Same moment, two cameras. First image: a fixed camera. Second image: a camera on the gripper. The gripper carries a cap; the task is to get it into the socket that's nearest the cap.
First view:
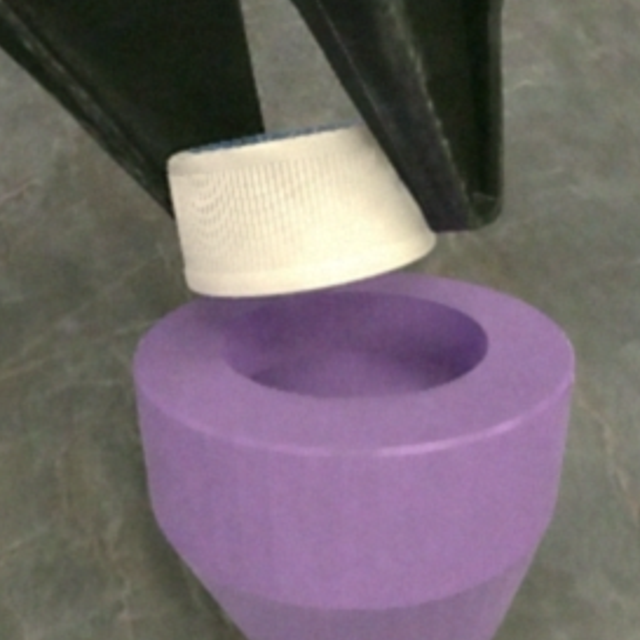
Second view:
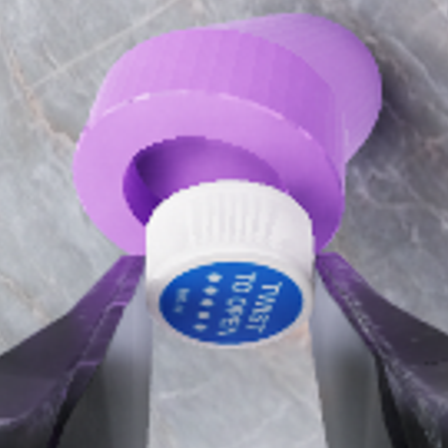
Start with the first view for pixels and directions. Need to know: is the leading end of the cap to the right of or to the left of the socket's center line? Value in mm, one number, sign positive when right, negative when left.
-5.0
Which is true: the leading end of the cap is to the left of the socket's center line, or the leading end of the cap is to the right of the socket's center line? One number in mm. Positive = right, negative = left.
-5.0
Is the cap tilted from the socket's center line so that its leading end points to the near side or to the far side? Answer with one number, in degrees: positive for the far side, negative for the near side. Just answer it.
-4.7
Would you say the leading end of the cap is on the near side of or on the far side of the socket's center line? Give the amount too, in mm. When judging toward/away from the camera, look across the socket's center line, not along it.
3.2 mm to the far side
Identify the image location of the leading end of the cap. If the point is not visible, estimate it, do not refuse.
[310, 259]
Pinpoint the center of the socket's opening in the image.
[353, 336]
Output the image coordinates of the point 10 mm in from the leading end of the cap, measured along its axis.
[296, 179]
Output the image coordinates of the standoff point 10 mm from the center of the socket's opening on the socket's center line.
[352, 257]
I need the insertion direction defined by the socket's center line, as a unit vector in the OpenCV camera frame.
[0.04, 0.94, 0.34]
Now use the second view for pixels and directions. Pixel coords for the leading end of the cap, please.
[229, 237]
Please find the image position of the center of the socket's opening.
[205, 199]
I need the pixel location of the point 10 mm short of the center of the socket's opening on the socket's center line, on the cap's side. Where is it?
[196, 238]
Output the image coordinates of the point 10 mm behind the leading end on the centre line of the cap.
[230, 280]
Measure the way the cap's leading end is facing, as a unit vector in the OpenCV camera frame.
[-0.06, -0.60, 0.80]
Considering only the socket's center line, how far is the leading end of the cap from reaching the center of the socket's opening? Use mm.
8.9 mm
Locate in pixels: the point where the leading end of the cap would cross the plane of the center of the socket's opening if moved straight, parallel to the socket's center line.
[235, 203]
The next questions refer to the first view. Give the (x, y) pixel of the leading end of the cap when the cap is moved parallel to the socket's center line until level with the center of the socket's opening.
[313, 327]
